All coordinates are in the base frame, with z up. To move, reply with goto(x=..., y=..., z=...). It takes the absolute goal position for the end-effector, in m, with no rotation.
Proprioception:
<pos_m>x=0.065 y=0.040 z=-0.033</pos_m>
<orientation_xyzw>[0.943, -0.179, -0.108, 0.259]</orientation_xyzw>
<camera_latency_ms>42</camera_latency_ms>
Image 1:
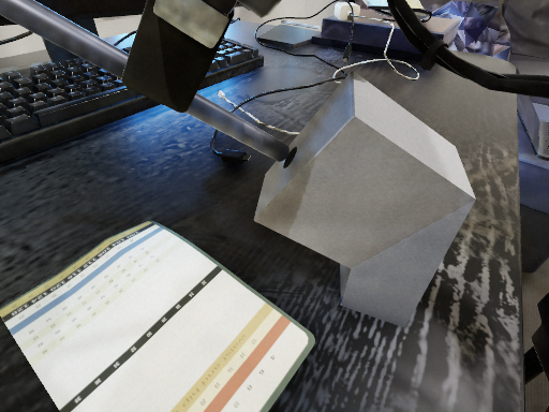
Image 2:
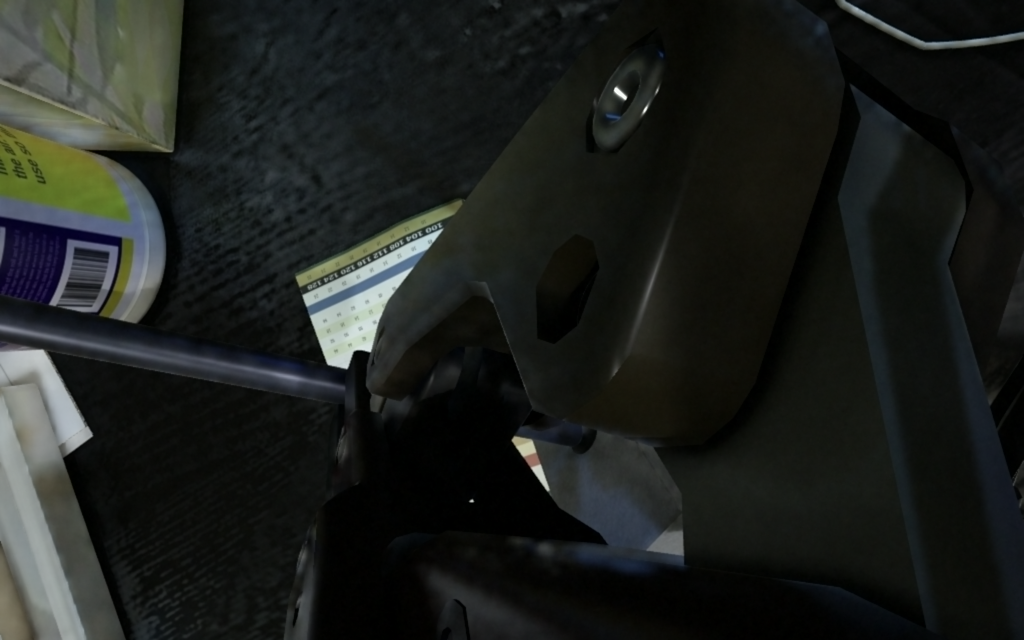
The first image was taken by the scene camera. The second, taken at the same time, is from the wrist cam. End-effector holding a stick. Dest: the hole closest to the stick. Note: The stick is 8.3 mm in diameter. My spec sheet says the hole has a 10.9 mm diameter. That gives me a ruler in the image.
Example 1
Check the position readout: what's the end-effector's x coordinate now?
0.065
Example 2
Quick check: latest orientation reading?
[0.943, -0.179, -0.108, 0.259]
